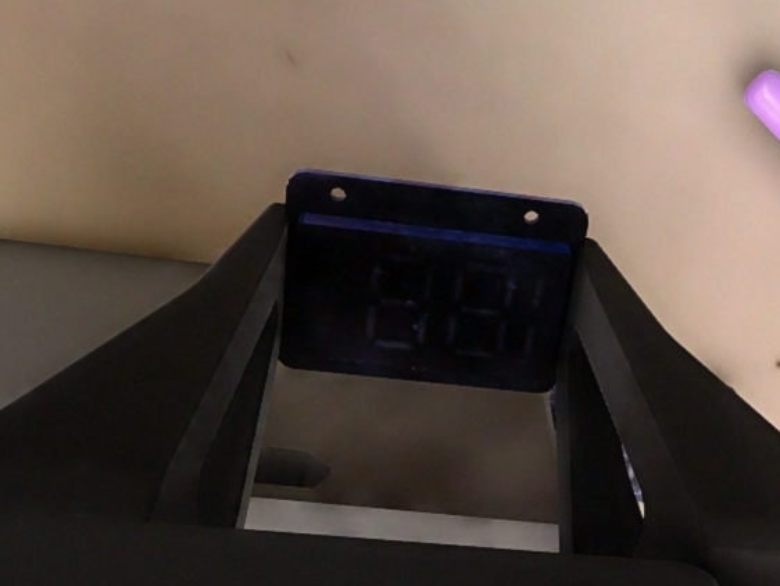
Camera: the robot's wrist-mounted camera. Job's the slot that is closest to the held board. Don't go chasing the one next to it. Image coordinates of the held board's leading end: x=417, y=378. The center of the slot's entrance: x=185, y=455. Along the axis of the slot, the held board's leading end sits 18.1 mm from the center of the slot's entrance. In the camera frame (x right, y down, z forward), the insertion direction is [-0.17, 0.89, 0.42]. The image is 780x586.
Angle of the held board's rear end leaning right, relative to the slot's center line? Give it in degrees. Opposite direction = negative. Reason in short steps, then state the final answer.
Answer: Leading end at x=417, y=378
30 mm back along its center line: x=439, y=205
If it were straight, that would be at x=443, y=201
The difference has a component of 4.0 px left
At about 6.87 px/mm, that's 4.0 / 6.87 = 0.6 mm
Its rear end leans asin(0.6 / 30) = 1° that way, so its leading end points right
Final answer: -1

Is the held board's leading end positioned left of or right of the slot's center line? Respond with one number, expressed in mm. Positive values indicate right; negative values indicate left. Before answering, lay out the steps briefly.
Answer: Leading end at x=417, y=378, slot at x=185, y=455
Gap along the axis ≈ 18.1 mm
Pushed straight in, it lands at x=403, y=474
Its miss has a component of 218.5 px right
Scale that way ≈ 6.32 px/mm
Offset = 218.5 / 6.32 = 34.6 mm
Final answer: 34.6

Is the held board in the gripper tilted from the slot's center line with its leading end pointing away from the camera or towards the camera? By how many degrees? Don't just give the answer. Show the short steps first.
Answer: Leading end at x=417, y=378
30 mm back along its center line: x=439, y=205
If it were straight, that would be at x=443, y=201
The difference has a component of 3.8 px towards the camera
At about 2.58 px/mm, that's 3.8 / 2.58 = 1.5 mm
Its rear end leans asin(1.5 / 30) = 3° that way, so its leading end points away from the camera
Final answer: Away, 3°
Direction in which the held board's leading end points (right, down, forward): [-0.16, 0.87, 0.46]
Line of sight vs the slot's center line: 56°
